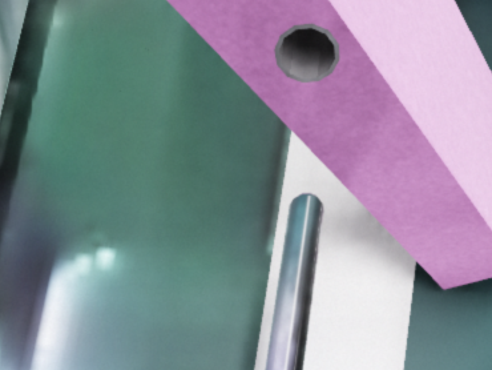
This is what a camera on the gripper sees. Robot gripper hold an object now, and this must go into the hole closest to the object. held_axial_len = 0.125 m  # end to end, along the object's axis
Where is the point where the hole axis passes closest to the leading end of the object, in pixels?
[289, 184]
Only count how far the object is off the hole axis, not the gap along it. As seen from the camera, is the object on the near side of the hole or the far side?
far
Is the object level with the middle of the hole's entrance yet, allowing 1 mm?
no
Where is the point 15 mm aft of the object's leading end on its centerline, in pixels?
[296, 283]
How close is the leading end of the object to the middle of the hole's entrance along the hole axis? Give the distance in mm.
23.4 mm
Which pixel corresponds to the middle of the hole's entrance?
[306, 54]
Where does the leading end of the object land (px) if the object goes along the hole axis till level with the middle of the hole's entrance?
[324, 75]
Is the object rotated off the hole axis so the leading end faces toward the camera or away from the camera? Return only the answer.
away
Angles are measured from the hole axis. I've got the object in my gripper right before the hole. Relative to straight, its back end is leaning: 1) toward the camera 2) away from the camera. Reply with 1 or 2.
1
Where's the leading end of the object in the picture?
[307, 201]
